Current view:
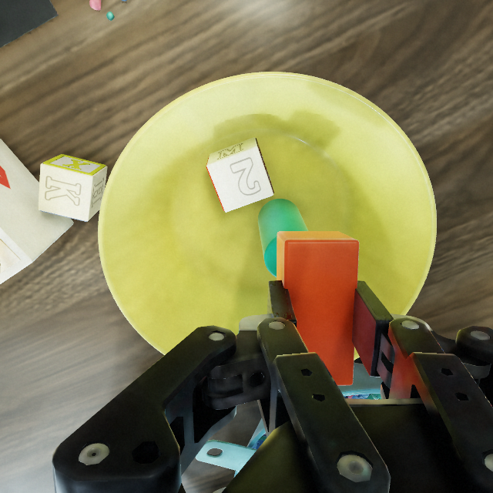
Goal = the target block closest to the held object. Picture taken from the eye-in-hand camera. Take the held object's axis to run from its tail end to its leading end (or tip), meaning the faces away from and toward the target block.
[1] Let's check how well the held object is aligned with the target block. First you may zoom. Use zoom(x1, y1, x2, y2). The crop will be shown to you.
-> zoom(170, 180, 380, 390)
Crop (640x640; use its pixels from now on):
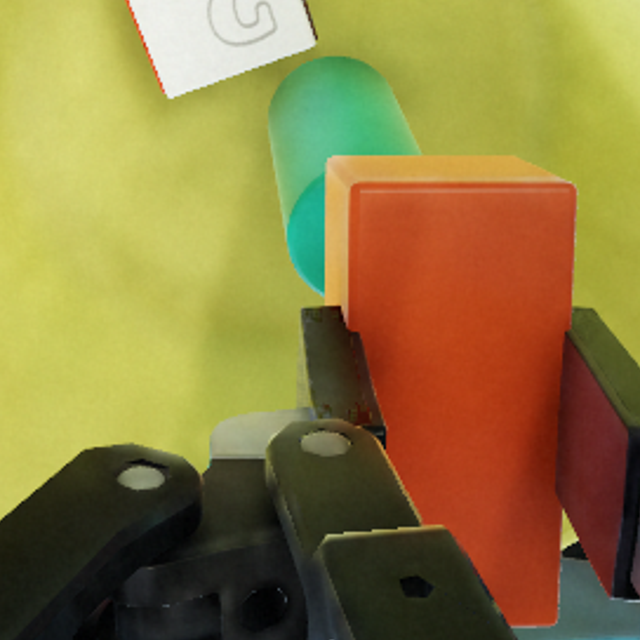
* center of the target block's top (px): x=368, y=236
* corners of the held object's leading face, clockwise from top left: x=325, y=154, x=518, y=154, x=504, y=535, x=320, y=536
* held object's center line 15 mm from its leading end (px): x=435, y=379
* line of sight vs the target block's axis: 26°
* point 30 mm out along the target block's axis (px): x=394, y=319
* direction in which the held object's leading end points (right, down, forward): [-0.02, -0.15, 0.99]

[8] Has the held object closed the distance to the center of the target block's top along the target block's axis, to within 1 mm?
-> no
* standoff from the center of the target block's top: 31.3 mm
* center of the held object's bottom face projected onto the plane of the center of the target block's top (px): x=387, y=259

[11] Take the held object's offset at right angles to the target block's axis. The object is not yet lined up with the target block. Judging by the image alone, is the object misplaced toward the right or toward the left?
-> Toward the right

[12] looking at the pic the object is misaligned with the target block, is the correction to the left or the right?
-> to the left

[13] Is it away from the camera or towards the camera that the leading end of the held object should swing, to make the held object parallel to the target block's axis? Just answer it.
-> towards

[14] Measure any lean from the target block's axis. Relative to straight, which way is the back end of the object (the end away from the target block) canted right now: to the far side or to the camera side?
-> Camera side

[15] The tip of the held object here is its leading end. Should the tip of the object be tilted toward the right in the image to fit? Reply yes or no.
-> yes

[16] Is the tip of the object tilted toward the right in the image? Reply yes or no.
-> no

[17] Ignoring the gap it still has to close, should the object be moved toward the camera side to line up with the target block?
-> Yes

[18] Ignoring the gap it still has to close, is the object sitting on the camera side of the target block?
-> No
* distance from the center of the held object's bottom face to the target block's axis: 5.8 mm
